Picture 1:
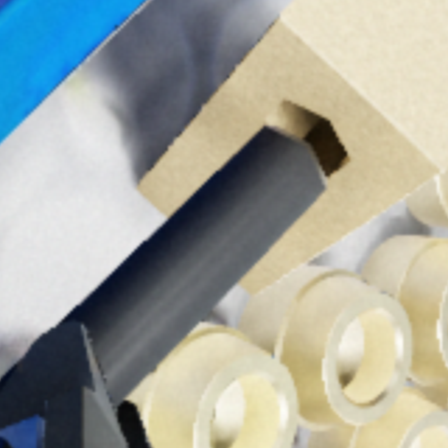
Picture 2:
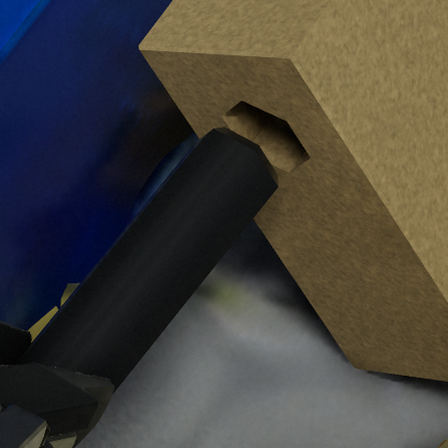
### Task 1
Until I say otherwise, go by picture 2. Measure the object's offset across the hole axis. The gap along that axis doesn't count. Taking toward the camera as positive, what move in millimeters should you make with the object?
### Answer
-1 mm

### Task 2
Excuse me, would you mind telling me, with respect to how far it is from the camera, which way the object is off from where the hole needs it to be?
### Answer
Too near the camera

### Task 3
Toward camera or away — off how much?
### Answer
1 mm toward the camera.

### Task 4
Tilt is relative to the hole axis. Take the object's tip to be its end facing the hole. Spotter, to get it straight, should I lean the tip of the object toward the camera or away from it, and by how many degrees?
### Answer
Away from the camera, 2.5°

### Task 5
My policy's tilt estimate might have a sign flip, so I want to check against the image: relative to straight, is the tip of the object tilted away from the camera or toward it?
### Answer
The tip is tilted toward the camera.

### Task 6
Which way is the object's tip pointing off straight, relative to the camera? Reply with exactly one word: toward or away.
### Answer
toward

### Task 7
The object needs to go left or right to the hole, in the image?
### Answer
Right

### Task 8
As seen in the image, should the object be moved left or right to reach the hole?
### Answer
Right

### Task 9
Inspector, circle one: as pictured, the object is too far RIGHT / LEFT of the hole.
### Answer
Left

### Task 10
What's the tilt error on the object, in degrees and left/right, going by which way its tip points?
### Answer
2.8° right

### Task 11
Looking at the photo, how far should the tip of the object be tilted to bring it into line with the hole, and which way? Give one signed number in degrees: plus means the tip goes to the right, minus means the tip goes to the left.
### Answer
-2.8°

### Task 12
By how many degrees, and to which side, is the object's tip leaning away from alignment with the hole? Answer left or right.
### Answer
2.8 degrees, right
